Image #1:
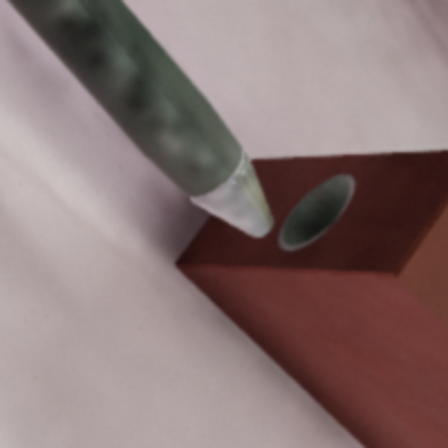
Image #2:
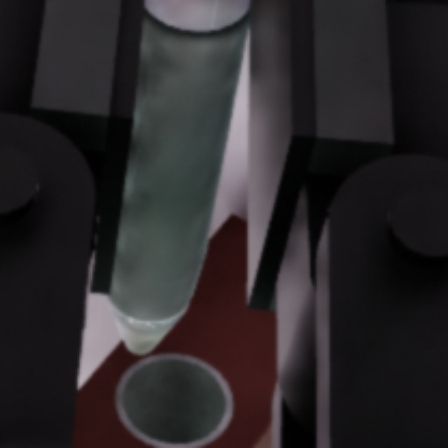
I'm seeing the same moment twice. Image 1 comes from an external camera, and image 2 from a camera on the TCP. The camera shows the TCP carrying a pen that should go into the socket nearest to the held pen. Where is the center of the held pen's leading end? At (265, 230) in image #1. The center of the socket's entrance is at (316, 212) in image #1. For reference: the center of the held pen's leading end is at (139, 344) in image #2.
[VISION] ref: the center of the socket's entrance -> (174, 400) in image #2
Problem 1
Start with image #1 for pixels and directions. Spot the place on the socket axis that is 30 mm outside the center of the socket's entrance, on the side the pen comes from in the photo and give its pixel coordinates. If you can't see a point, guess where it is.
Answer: (155, 51)
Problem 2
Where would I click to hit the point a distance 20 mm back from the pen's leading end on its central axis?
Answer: (167, 117)
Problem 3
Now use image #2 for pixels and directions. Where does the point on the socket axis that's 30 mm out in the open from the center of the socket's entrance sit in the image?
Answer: (202, 209)
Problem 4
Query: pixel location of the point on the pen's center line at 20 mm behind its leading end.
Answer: (157, 229)
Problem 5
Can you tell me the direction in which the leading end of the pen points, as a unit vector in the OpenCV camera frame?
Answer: [-0.10, 0.69, 0.72]
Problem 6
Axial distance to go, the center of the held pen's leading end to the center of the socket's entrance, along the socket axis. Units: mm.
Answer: 3.4 mm
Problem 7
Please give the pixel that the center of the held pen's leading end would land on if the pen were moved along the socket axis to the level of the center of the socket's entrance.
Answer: (137, 363)
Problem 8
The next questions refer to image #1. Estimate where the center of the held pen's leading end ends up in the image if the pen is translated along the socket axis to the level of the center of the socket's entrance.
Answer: (283, 247)
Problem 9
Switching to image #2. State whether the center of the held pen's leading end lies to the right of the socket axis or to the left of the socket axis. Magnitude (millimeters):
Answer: 4.5 mm left
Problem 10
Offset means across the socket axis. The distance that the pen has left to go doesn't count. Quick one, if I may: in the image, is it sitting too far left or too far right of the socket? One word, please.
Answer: left
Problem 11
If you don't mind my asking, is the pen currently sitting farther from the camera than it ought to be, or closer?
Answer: farther
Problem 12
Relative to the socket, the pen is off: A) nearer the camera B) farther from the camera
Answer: B
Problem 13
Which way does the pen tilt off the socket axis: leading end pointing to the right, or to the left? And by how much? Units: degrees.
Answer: 1° left
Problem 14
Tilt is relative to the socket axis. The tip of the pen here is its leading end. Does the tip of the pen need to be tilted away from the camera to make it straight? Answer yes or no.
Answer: no
